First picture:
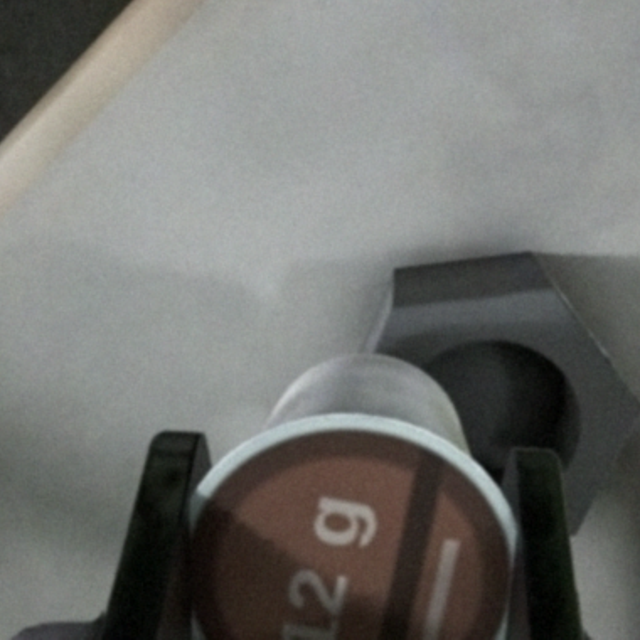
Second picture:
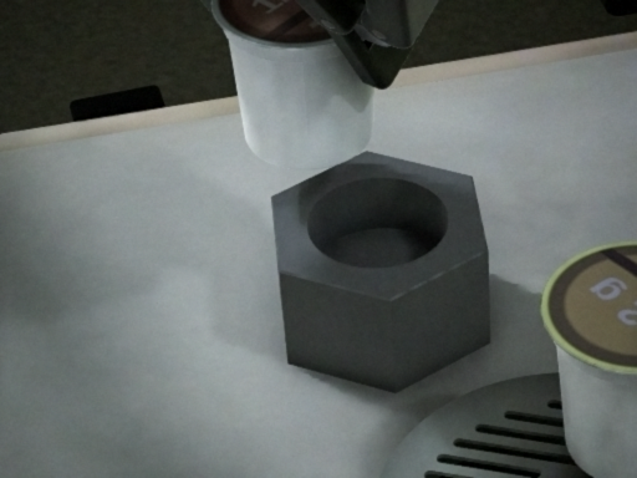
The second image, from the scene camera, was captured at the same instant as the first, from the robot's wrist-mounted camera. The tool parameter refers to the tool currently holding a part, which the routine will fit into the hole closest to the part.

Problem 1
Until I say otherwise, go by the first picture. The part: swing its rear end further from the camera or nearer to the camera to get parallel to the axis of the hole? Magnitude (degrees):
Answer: further, 1.4 deg
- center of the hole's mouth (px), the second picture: [377, 221]
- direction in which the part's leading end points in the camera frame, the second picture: [0.05, 0.78, 0.62]
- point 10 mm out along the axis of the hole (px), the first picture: [492, 448]
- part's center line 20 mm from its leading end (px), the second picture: [305, 74]
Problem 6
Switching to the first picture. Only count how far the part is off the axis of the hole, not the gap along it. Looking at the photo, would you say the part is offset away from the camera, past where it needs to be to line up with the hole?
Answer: No
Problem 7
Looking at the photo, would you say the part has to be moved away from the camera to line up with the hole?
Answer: Yes
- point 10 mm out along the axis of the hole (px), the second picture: [375, 194]
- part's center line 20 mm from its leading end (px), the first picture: [360, 491]
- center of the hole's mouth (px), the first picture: [488, 427]
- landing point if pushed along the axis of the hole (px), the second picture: [313, 184]
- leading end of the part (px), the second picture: [309, 133]
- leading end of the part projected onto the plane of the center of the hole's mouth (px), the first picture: [370, 403]
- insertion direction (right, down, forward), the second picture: [0.06, 0.77, 0.64]
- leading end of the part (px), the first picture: [366, 442]
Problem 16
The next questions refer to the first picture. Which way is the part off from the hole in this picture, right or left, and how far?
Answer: Left, 24.5 mm
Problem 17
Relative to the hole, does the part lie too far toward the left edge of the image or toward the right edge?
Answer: It lies too far toward the left edge.
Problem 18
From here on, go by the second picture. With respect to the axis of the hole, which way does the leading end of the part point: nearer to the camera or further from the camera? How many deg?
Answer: nearer, 1.2 deg
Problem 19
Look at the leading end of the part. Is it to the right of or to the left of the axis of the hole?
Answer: left
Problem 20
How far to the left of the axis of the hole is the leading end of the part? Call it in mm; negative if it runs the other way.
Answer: 17.3
